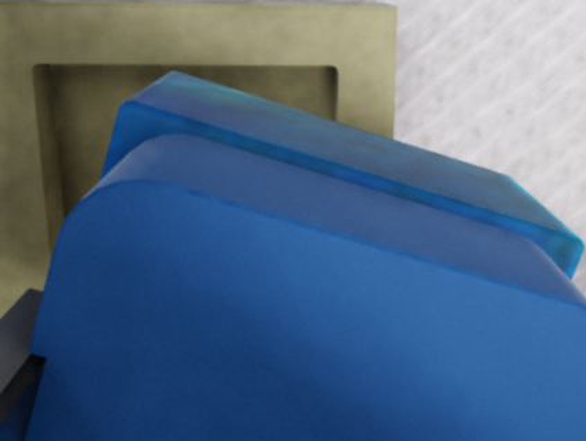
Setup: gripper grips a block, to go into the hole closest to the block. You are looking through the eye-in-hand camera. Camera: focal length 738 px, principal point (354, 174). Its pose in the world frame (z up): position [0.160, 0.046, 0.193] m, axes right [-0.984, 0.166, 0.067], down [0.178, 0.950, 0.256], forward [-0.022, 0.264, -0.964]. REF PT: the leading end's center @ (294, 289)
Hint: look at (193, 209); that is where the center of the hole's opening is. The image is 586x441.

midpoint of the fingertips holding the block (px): (287, 438)
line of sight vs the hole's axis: 19°
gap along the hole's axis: 35 mm
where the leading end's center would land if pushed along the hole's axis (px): (295, 227)
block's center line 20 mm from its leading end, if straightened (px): (292, 340)
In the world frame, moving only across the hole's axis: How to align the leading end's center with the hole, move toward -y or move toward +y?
-y
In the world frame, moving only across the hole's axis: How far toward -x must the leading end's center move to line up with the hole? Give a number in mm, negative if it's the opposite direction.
-22
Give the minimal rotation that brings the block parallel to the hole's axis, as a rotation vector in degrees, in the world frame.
[-1, 1, 0]
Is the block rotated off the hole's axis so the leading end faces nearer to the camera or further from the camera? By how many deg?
1° further
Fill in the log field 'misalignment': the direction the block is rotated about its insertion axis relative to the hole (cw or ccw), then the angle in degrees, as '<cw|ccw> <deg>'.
cw 18
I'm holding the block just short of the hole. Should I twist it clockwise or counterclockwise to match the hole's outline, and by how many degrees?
Counterclockwise, 18 degrees.
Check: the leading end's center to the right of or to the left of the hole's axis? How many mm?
24 mm right
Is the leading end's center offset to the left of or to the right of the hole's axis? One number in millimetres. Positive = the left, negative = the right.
-24
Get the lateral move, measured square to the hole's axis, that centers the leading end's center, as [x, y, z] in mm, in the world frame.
[22.0, -8.6, 0.0]
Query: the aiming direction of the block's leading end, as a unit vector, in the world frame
[0.01, 0.01, -1.00]
